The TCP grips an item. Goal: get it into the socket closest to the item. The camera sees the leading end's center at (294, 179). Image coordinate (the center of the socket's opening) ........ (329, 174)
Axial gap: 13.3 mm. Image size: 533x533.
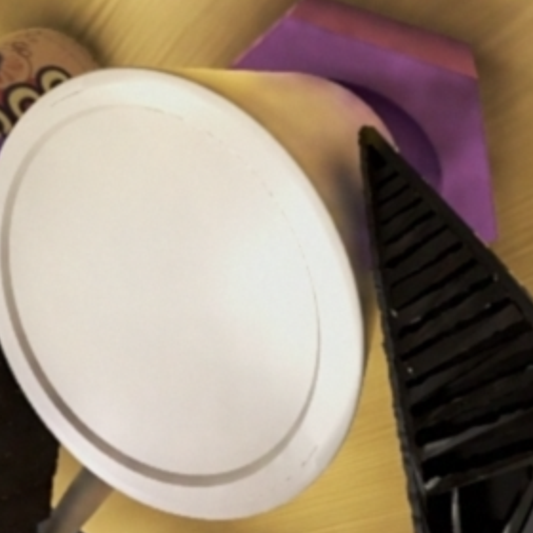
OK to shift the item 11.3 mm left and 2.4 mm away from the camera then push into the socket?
Not yet. That move goes the wrong way. Swing the item's rear end 11° right and 17° away from the camera, pivoting on its leading end. Move the item 11.3 mm right and 2.4 mm away from the camera. Then push it straight in.
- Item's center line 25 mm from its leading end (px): (269, 199)
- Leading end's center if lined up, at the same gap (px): (323, 195)
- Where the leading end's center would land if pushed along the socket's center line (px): (302, 159)
